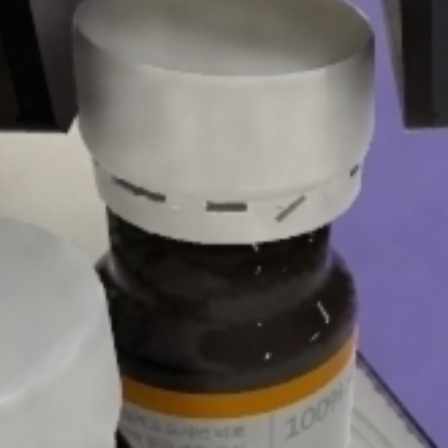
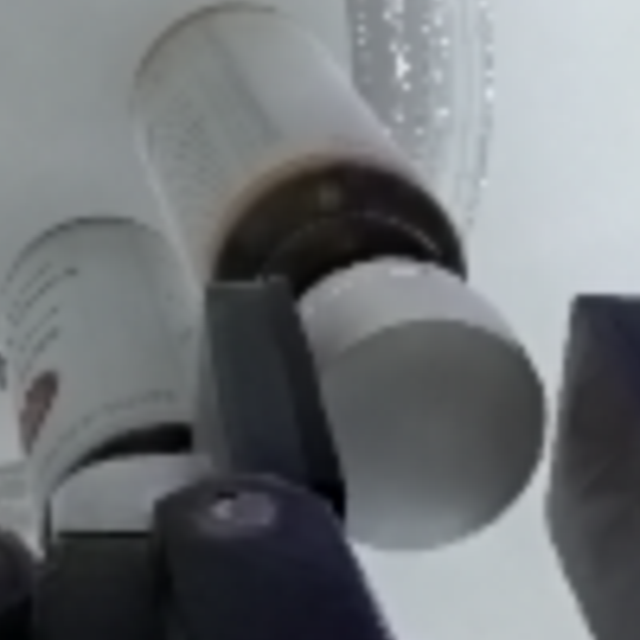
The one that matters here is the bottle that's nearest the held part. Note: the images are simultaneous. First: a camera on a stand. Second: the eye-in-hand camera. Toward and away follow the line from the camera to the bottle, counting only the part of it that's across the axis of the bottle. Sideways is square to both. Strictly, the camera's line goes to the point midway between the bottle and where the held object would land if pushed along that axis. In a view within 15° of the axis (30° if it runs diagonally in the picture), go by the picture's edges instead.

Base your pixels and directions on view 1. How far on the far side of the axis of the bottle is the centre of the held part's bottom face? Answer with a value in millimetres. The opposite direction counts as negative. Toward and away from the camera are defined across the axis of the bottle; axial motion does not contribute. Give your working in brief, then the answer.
View 1: leading end at [232, 175], bottle at [222, 201]
View 2: leading end at [382, 370], bottle at [362, 333]
Let g be the gap along the axis, d the offset away from view 1's camera, and s the offset to the right in view 1
s ≈ 0.9 mm
In view 1 it looks 2.1 mm out along the axis: 0.86 g + 0.52 d = 2.1
In view 2 it looks 3.6 mm out along the axis: 0.45 g - 0.8 d + 0.39 s = 3.6
Solving: g = 3.7 mm, d = -2.0 mm
Answer: -2.0
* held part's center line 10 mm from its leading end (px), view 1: [230, 60]
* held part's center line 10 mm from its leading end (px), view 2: [410, 420]
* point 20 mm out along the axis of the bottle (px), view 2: [419, 433]
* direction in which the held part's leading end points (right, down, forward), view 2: [-0.12, -0.43, 0.90]
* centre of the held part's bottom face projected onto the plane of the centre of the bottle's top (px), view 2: [373, 353]
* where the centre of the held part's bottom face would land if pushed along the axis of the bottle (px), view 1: [233, 214]
